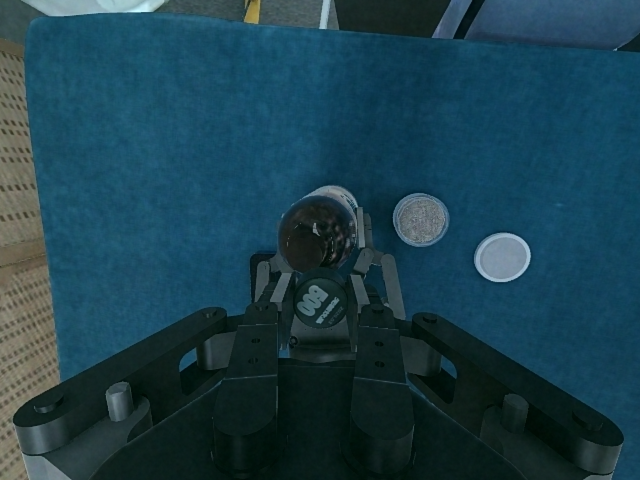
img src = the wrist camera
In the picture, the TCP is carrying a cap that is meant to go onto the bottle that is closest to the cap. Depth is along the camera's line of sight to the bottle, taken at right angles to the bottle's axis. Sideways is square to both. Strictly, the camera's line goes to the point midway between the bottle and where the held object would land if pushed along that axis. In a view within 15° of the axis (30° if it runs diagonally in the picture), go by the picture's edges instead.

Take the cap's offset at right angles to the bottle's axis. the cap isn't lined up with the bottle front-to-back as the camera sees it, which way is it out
back, away from the camera

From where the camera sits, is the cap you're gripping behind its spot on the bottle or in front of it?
Behind

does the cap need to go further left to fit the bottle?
yes

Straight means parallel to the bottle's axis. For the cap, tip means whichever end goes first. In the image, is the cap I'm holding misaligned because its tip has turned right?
No
